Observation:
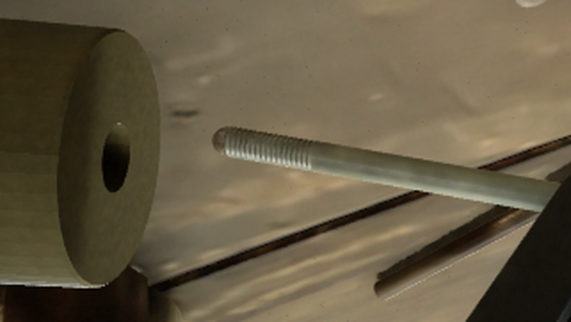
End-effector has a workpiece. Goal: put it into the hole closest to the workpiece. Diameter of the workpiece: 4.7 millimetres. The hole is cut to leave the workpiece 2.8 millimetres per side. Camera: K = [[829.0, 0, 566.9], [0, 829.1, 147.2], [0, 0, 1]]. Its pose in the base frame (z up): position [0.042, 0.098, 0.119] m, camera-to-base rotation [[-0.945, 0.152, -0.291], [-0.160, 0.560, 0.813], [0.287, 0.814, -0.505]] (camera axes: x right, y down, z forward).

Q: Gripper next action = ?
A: Swing the workpiece's back end 6 degrees toward the top of the picture and 13 degrees away from the viewer, pivoting on its leading end. Shift the workpiece 3.9 mm toward the bottom of the picture and 2.3 mm toward the viewer. Then push it straight in.
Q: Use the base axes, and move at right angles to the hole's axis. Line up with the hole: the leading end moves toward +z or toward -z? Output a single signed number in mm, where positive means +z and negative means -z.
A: +4.3
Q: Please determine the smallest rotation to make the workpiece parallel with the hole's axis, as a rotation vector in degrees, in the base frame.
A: [-2, -12, -7]
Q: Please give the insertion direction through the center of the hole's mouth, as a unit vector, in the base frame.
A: [0.96, 0.00, -0.27]
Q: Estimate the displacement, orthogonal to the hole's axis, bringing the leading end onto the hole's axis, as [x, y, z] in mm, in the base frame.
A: [1.2, 0.2, 4.3]
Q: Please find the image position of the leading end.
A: [215, 138]
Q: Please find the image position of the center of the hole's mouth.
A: [116, 158]
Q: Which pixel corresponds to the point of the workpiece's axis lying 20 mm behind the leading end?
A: [342, 161]
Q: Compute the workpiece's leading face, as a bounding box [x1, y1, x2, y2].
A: [208, 125, 223, 152]
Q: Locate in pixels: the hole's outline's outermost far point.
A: [129, 158]
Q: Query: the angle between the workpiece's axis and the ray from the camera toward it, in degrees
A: 63
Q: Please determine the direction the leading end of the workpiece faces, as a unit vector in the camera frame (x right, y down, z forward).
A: [-0.98, -0.17, 0.08]
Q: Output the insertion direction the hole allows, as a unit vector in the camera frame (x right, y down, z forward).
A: [-0.99, -0.07, -0.14]
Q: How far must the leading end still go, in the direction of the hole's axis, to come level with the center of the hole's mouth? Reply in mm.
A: 13.0 mm
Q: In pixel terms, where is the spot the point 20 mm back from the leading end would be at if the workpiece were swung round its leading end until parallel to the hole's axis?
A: [350, 148]
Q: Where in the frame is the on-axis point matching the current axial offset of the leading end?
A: [209, 164]
